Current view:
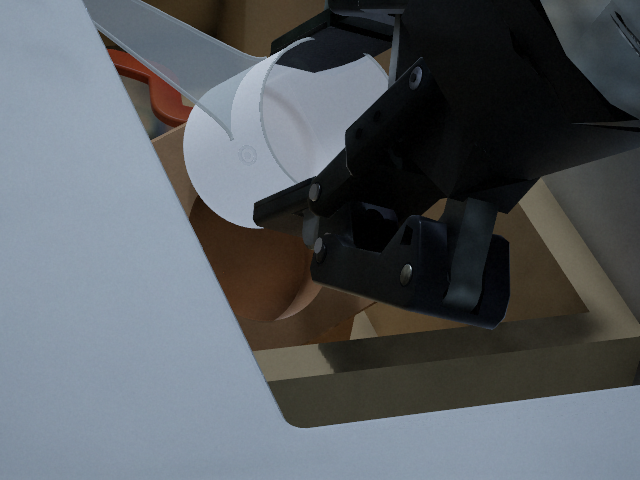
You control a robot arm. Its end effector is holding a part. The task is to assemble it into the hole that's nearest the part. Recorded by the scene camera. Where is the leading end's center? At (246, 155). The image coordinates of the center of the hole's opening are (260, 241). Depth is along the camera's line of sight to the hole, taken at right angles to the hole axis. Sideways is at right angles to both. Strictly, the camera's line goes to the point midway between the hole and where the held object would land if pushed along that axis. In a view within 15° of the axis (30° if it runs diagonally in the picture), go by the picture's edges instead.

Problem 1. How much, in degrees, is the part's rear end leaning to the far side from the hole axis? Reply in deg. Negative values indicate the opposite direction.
3.1

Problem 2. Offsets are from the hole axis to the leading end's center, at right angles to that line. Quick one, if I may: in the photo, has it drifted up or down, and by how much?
Up, 24.7 mm

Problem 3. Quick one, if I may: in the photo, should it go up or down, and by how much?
Down, 24.7 mm

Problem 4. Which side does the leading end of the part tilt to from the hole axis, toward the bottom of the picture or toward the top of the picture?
up

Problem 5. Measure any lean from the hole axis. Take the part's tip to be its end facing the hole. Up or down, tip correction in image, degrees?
Down 1.8°
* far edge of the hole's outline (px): (322, 212)
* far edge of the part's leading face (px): (302, 130)
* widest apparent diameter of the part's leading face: 149 px
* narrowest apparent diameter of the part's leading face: 125 px
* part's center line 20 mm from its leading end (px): (281, 140)
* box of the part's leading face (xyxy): [180, 83, 310, 228]
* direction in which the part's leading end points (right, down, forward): [-0.52, 0.18, 0.83]
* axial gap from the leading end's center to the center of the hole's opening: 3.9 mm
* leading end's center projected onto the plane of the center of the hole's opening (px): (240, 158)
